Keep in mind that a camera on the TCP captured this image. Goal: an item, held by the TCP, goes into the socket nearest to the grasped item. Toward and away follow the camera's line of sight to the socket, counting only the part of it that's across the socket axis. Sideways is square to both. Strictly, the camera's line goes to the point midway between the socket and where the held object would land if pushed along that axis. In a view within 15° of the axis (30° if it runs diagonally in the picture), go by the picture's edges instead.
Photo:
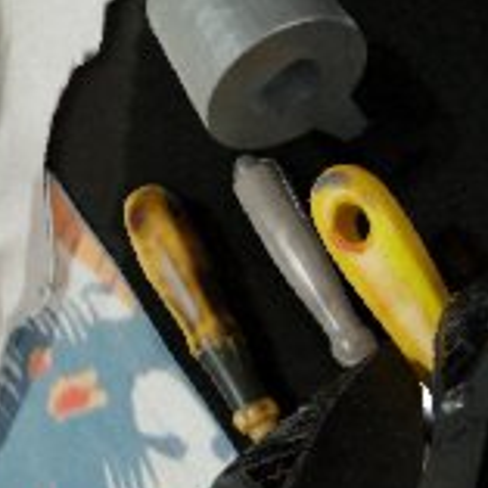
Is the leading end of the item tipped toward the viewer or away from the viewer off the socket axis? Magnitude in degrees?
Toward, 4°

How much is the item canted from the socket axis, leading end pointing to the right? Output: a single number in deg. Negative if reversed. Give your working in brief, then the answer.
Leading end at (327, 170)
30 mm back along its center line: (393, 274)
If it were straight, that would be at (391, 272)
The difference has a component of 0.8 px to the right
At about 4.48 px/mm, that's 0.8 / 4.48 = 0.2 mm
Its rear end leans asin(0.2 / 30) = 0° that way
=> 0

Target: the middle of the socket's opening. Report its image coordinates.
(289, 88)

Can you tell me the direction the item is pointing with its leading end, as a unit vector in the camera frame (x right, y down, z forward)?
[-0.47, -0.78, 0.41]

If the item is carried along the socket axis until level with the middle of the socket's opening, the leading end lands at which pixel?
(279, 96)
